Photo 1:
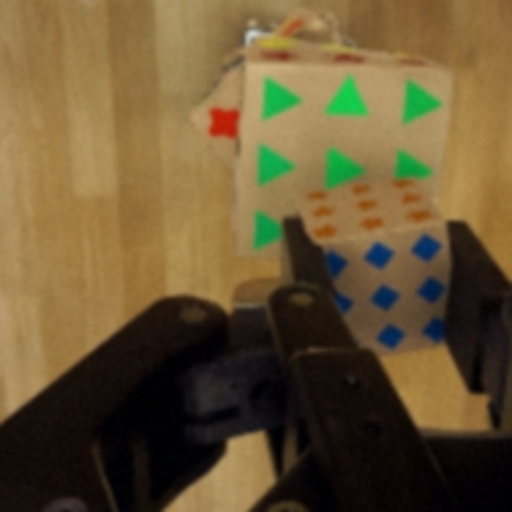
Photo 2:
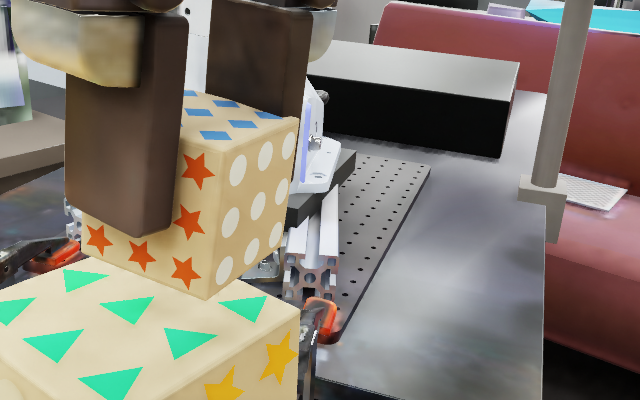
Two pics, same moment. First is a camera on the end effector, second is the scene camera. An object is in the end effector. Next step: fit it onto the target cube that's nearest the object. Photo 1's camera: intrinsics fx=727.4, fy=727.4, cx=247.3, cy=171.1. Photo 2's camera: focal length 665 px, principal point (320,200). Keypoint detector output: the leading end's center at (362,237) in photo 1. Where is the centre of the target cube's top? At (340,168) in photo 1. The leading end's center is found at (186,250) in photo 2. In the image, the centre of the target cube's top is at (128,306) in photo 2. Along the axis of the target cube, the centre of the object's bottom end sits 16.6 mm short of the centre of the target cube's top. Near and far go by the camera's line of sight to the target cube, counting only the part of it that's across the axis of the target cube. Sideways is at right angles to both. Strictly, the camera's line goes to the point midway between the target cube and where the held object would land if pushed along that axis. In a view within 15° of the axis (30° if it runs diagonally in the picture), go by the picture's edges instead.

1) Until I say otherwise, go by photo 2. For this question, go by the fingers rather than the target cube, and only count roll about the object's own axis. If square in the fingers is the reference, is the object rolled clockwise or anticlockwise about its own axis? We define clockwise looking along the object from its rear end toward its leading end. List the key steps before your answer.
Across its leading end, its midline runs from (129,229) to (248,273)
Square in the fingers, that would run from (138,225) to (239,278)
So it's rolled about 11° anticlockwise
Answer: anticlockwise

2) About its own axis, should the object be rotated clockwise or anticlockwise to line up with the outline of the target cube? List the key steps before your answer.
Across its leading end, its midline runs from (129,229) to (248,273)
Matched to the target cube, that would run from (140,225) to (238,279)
So it's rolled about 12° anticlockwise
Answer: clockwise

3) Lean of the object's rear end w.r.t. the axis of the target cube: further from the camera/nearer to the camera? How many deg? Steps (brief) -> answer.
If it were straight, the object would be seen about 64° from end-on
It's seen about 62° from end-on
Its rear end leans 64 - 62 = 2° nearer to the camera, so its leading end points further from the camera
Answer: nearer, 2°

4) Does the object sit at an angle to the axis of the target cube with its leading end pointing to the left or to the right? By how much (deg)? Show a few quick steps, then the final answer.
Leading end at (186,250)
30 mm back along its center line: (197,112)
If it were straight, that would be at (186,110)
The difference has a component of 11.2 px to the right
At about 5.3 px/mm, that's 11.2 / 5.3 = 2.1 mm
Its rear end leans asin(2.1 / 30) = 4° that way, so its leading end points to the left
Answer: left, 4°

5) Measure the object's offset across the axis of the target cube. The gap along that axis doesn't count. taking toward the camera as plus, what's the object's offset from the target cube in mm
+7.1 mm

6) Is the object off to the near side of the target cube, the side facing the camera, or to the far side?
near
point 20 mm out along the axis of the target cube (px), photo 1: (348,189)
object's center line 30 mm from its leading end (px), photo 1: (384,296)
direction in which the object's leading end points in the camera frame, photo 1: [-0.01, -0.33, 0.94]
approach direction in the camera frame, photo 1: [0.02, -0.26, 0.96]
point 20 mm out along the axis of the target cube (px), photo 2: (125,224)
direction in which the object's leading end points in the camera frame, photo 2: [-0.15, 0.92, 0.37]
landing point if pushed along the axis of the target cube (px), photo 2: (186,319)
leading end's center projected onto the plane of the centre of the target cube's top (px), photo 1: (355,216)

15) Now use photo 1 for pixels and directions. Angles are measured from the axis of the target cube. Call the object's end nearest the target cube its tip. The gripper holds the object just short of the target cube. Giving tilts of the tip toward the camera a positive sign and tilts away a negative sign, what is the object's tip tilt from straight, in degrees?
+4°

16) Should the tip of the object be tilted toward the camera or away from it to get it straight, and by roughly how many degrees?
Away from the camera, 4°
